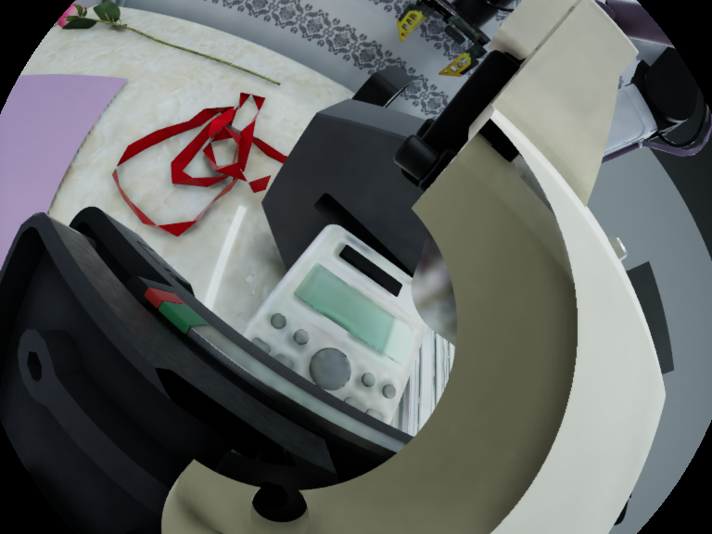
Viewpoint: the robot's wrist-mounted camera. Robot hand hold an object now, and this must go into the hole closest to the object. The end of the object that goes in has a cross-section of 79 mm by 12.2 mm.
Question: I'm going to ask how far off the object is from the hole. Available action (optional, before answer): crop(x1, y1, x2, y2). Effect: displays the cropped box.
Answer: crop(230, 150, 520, 440)
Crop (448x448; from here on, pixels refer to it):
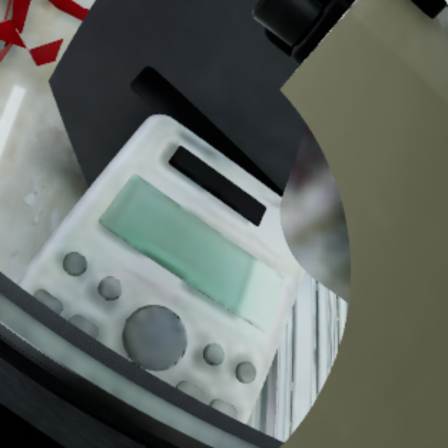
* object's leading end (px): [236, 173]
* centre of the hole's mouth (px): [218, 150]
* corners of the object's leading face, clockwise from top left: [165, 109], [315, 220], [298, 231], [154, 127]
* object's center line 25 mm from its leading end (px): [210, 221]
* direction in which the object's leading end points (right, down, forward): [0.42, -0.67, 0.61]
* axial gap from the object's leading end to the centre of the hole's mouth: 1.2 mm
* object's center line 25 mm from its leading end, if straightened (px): [211, 221]
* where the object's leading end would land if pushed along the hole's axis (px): [237, 171]
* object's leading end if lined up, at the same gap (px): [217, 152]

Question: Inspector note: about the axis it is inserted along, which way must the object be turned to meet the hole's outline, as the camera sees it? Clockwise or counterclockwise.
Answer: clockwise

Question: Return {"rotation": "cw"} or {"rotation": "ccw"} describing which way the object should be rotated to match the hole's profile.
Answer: {"rotation": "cw"}

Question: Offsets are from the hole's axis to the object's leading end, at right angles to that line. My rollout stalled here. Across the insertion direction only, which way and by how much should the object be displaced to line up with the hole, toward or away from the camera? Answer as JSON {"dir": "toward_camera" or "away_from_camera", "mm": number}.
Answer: {"dir": "toward_camera", "mm": 5.6}
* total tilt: 1 deg
